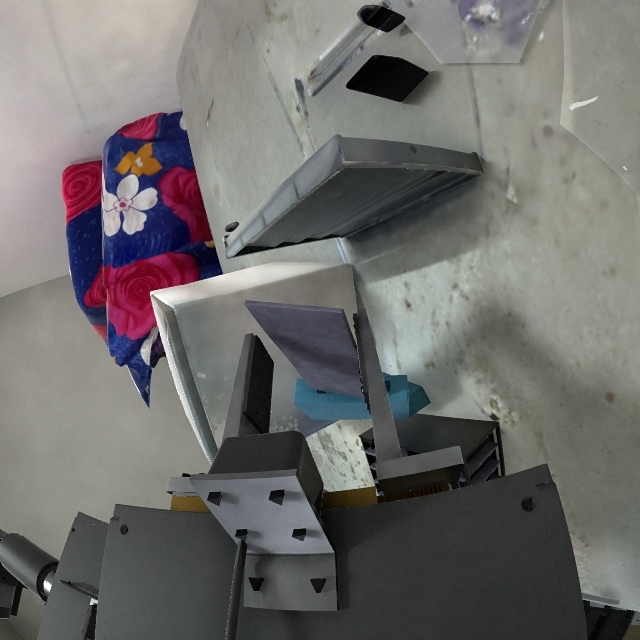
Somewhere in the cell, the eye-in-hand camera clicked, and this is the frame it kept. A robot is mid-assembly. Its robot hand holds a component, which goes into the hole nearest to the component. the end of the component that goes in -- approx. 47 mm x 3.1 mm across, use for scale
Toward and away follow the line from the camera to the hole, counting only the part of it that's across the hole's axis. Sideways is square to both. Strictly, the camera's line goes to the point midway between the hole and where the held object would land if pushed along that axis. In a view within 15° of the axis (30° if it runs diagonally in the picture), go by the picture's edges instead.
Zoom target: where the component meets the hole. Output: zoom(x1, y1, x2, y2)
zoom(250, 290, 440, 480)
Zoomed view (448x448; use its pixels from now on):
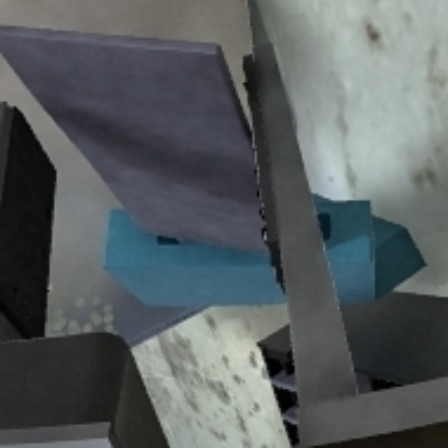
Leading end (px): (217, 242)
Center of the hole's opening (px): (242, 229)
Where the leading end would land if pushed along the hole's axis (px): (219, 243)

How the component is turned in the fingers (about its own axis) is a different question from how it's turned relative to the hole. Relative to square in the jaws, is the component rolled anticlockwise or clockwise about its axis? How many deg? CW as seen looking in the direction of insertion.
21° clockwise

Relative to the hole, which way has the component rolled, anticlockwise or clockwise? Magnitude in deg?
11° clockwise

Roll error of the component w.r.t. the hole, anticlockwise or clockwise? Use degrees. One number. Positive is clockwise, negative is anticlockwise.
11

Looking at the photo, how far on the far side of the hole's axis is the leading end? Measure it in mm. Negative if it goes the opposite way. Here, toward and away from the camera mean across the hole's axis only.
-0.1

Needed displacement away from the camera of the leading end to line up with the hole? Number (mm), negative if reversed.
0.1
